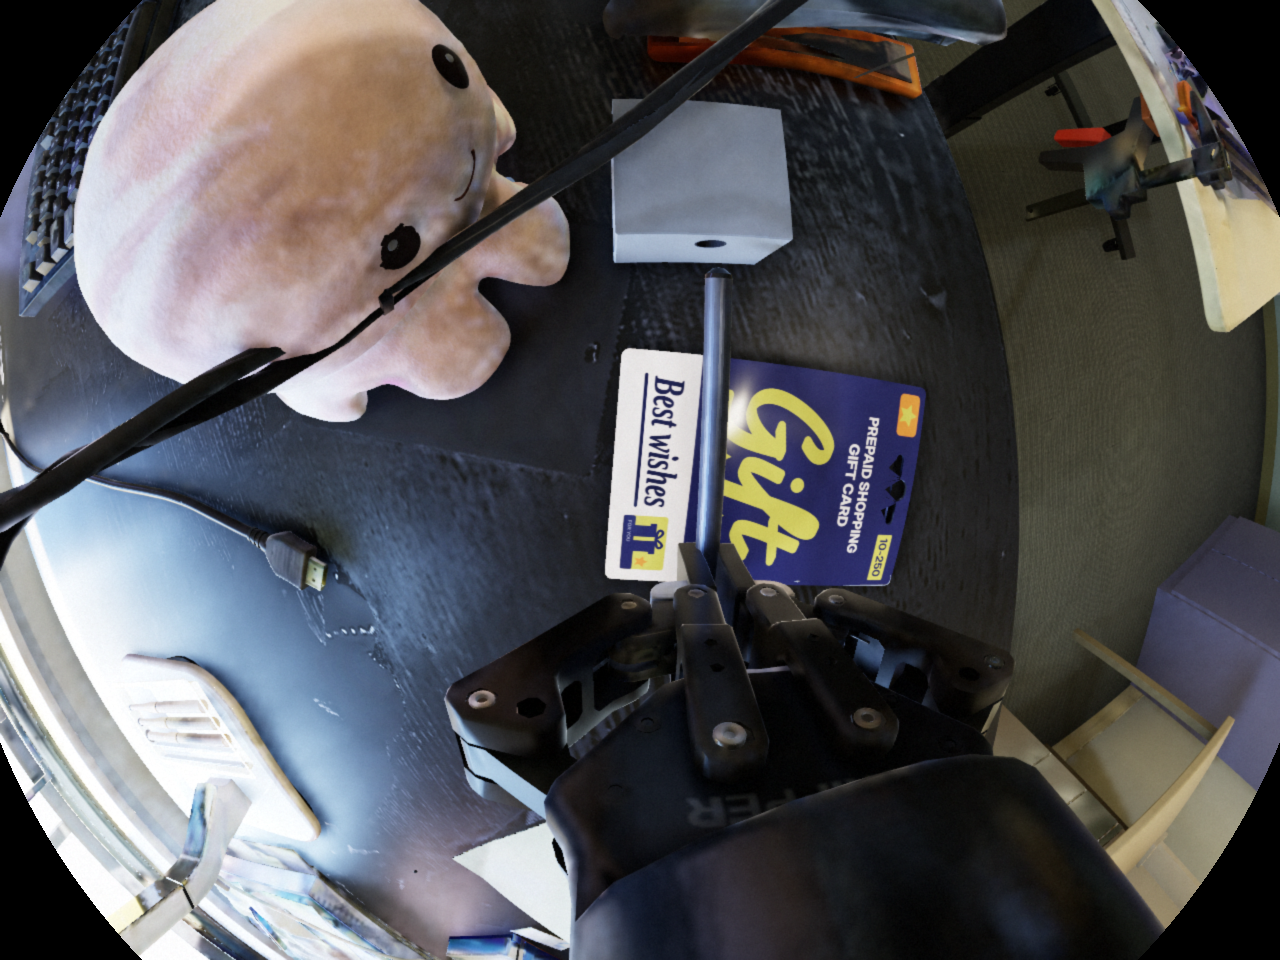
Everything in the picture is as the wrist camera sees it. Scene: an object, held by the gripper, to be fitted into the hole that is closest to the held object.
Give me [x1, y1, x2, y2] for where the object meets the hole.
[660, 170, 830, 340]
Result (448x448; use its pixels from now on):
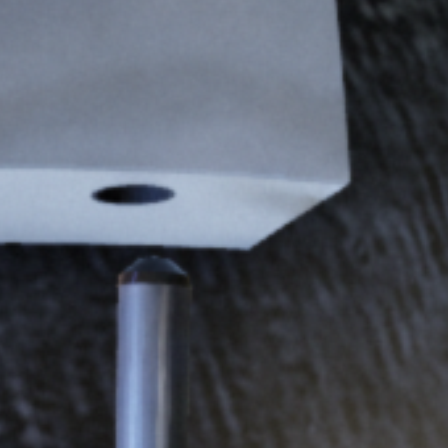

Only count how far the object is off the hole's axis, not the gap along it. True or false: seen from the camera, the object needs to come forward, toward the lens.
False

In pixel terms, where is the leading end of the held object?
[154, 256]

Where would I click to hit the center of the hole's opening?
[132, 195]

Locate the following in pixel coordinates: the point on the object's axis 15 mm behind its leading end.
[153, 382]

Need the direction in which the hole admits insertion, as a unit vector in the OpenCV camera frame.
[-0.03, -0.97, -0.24]

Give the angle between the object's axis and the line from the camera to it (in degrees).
82.4°

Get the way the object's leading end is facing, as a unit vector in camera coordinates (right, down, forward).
[0.00, -0.95, -0.31]

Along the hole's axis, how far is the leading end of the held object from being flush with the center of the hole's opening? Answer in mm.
10 mm

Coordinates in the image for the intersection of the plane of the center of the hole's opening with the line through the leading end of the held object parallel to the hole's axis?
[151, 178]
